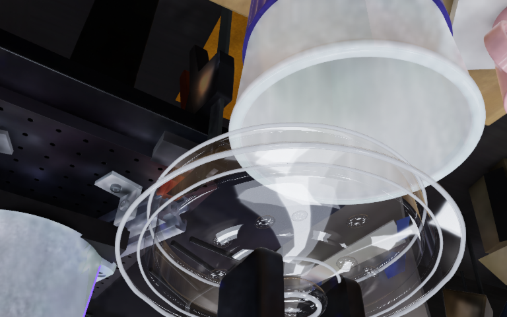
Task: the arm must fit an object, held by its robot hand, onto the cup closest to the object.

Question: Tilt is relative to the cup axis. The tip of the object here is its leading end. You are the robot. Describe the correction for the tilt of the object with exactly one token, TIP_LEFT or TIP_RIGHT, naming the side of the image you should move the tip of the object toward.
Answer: TIP_RIGHT
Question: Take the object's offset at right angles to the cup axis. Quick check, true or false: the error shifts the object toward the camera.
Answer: True
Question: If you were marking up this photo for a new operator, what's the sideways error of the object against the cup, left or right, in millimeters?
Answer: Left, 22.6 mm
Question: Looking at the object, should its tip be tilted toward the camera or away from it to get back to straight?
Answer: toward
